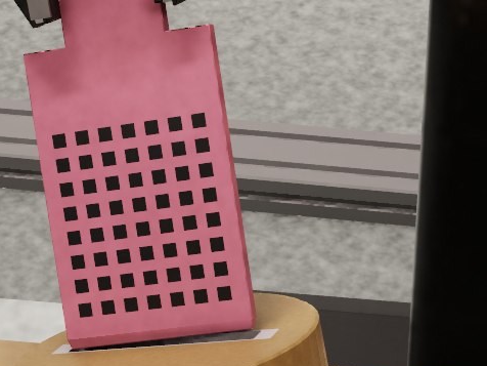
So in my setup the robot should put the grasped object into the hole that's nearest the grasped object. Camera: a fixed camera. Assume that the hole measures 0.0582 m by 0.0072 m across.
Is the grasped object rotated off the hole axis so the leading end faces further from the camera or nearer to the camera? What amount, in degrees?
9° nearer
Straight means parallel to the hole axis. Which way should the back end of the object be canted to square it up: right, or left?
It should be canted left.
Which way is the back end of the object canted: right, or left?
It's canted right.
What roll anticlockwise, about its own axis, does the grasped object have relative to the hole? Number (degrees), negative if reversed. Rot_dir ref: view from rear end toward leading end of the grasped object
6
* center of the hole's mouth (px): (163, 341)
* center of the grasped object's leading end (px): (162, 338)
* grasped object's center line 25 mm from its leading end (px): (149, 252)
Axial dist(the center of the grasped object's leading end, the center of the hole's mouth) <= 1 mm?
yes
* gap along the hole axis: 1 mm
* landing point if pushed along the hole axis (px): (163, 341)
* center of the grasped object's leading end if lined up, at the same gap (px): (162, 338)
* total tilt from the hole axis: 10°
